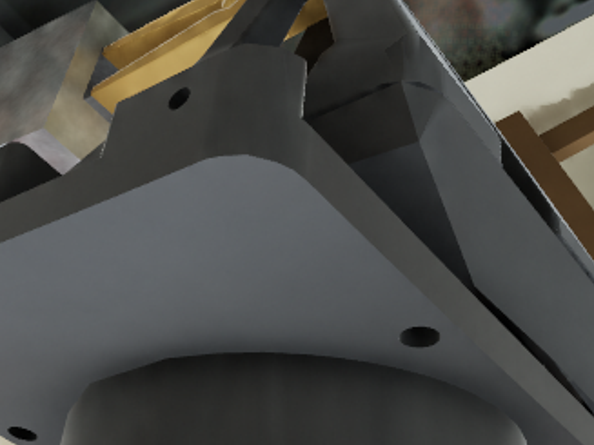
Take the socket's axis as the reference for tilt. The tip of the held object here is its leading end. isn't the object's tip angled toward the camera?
yes
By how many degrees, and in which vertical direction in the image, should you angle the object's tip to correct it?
4° up
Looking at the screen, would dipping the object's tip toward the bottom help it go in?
No
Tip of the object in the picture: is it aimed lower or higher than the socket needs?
lower
